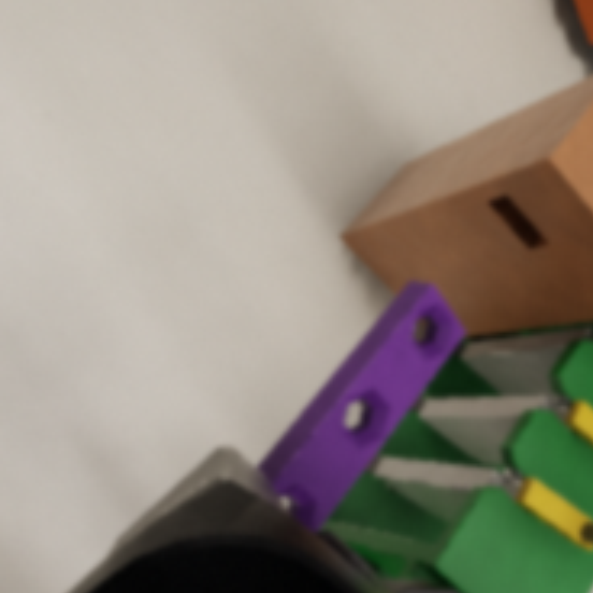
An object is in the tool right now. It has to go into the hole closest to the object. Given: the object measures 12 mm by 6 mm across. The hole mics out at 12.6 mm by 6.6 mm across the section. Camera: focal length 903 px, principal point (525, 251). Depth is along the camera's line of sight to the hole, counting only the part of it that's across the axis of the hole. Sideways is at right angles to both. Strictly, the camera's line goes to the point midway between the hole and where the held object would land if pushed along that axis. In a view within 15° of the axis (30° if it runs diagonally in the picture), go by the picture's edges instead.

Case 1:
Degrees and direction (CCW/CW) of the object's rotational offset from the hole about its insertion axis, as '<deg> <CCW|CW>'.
17 CW
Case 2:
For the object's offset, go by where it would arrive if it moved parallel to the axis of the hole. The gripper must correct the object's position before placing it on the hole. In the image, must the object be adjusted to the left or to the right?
To the right
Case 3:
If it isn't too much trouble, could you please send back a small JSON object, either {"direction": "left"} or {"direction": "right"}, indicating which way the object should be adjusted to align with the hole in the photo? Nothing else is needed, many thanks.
{"direction": "right"}
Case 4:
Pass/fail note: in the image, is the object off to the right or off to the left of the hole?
Off to the left
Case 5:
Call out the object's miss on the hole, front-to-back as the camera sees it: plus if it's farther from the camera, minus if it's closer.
-4.1 mm
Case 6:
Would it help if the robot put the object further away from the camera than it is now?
Yes
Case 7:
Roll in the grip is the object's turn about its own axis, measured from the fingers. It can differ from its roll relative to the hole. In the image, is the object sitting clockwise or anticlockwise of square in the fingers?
clockwise
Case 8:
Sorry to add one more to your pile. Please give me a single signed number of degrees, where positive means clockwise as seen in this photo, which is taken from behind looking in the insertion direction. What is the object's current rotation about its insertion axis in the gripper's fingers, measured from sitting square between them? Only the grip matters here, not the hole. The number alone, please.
15
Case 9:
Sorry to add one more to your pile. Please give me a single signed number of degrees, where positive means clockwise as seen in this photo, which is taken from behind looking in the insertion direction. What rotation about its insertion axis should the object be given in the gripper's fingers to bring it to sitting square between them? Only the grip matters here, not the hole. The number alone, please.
-15
